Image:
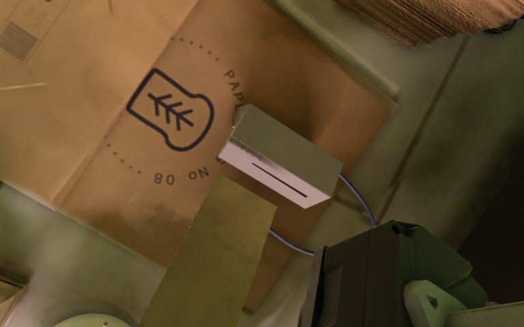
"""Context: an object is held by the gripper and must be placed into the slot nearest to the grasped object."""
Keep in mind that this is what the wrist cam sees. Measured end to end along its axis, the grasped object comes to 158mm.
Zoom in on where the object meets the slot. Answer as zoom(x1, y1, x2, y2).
zoom(60, 27, 360, 327)
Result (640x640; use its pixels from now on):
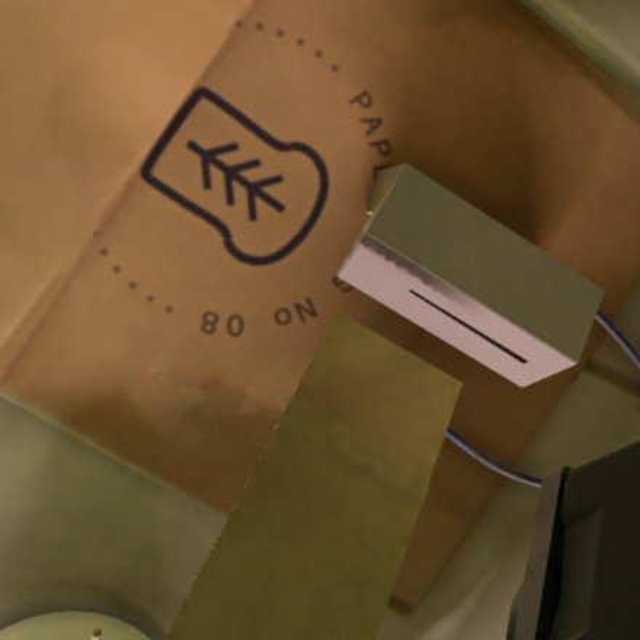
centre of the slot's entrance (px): (468, 327)
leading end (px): (400, 347)
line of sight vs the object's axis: 53 degrees
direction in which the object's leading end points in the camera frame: [0.28, -0.68, 0.68]
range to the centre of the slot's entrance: 23.6 cm
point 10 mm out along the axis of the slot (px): (457, 352)
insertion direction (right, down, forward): [0.40, -0.79, 0.46]
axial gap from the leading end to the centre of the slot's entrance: 22 mm
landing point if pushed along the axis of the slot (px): (430, 289)
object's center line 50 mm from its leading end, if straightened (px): (323, 499)
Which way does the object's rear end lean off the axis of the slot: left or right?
right
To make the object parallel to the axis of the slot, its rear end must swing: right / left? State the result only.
left
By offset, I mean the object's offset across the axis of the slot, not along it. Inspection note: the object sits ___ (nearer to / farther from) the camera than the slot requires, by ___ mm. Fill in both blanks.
Nearer to, 13 mm
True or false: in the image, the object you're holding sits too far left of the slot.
True
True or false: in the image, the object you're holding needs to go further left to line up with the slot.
False
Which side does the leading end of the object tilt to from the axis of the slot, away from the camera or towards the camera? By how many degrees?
away, 15 degrees
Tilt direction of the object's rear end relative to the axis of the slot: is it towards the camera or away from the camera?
towards
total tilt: 16 degrees
